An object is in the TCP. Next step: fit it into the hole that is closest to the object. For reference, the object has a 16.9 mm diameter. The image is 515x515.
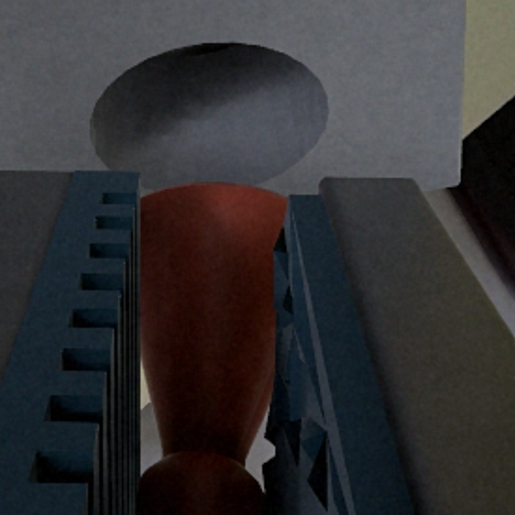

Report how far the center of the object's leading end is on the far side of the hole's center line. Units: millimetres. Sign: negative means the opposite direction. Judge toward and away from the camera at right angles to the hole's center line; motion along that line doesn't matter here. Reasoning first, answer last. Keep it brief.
Leading end at [223, 240], hole at [209, 124]
Gap along the axis ≈ 9.8 mm
Pushed straight in, it lands at [209, 137]
Its miss has a component of 12.5 px farther from the camera
Scale that way ≈ 7.9 px/mm
Offset = 12.5 / 7.9 = 1.6 mm
Answer: 1.6
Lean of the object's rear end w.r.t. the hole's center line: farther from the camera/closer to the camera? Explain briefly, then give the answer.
If it were straight, the object would be seen about 57° from end-on
It's seen about 59° from end-on
Its rear end leans 59 - 57 = 2° farther from the camera, so its leading end points closer to the camera
Answer: farther
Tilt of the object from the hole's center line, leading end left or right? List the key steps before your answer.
Leading end at [223, 240]
10 mm back along its center line: [212, 364]
If it were straight, that would be at [239, 361]
The difference has a component of 27.7 px left
At about 14.42 px/mm, that's 27.7 / 14.42 = 1.9 mm
Its rear end leans asin(1.9 / 10) = 11° that way, so its leading end points right
Answer: right
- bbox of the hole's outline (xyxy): [89, 43, 328, 194]
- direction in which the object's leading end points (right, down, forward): [0.11, -0.83, 0.55]
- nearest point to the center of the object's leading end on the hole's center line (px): [223, 229]
